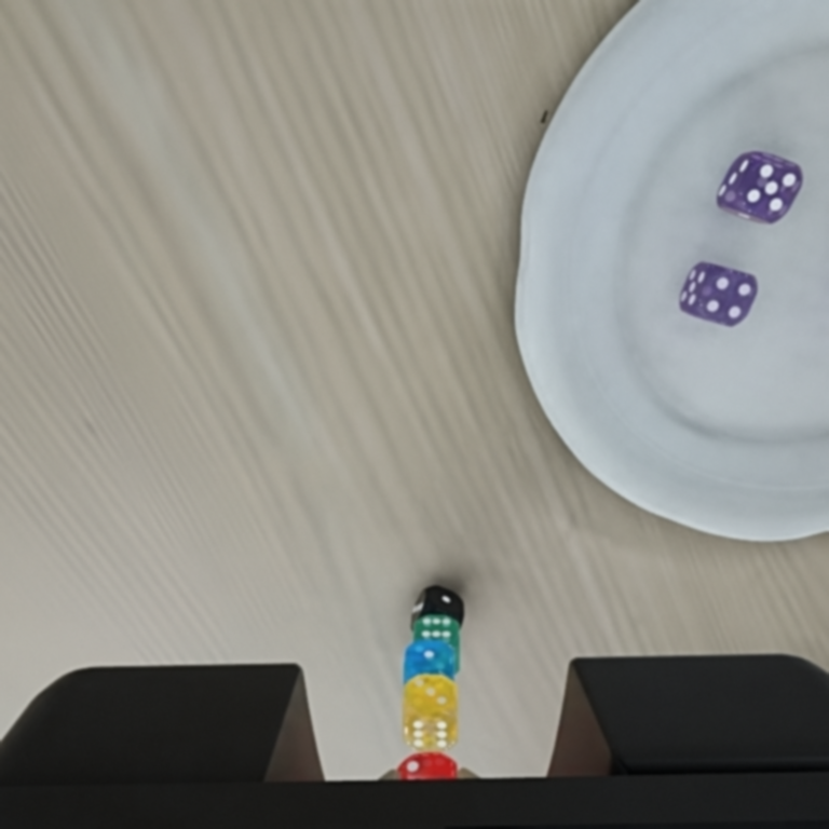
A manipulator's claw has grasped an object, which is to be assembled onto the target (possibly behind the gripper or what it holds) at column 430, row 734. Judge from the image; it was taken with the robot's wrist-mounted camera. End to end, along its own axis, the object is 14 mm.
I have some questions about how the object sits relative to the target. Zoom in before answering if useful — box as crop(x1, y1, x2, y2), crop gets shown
crop(380, 700, 500, 820)
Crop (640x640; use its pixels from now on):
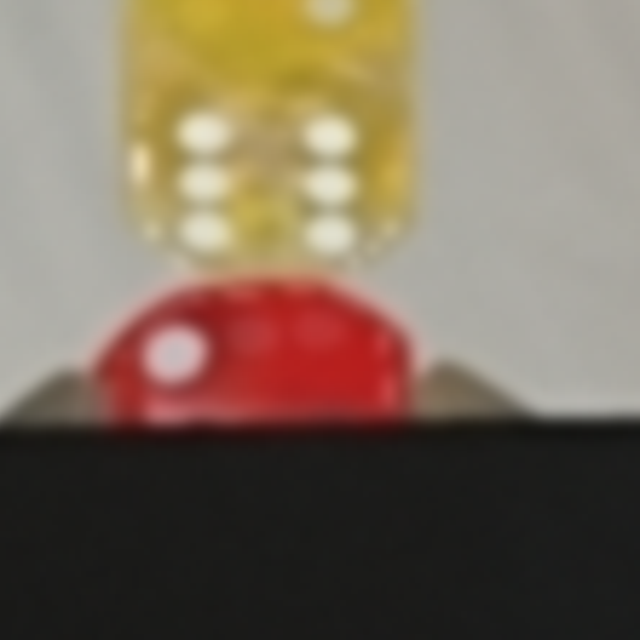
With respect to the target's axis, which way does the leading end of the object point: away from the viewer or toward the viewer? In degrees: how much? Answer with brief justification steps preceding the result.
If it were straight, the object would be seen about 49° from end-on
It's seen about 51° from end-on
Its back end leans 51 - 49 = 2° away from the viewer, so its leading end points toward the viewer
Answer: 2° toward
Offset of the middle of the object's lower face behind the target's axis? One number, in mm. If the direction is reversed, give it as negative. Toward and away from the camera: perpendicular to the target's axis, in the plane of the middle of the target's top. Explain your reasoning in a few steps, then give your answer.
Leading end at (260, 381), target at (267, 184)
Gap along the axis ≈ 10.2 mm
Pushed straight on, it lands at (264, 195)
Its miss has a component of 11.0 px away from the viewer
Scale that way ≈ 16.37 px/mm
Offset = 11.0 / 16.37 = 0.7 mm
Answer: 0.7
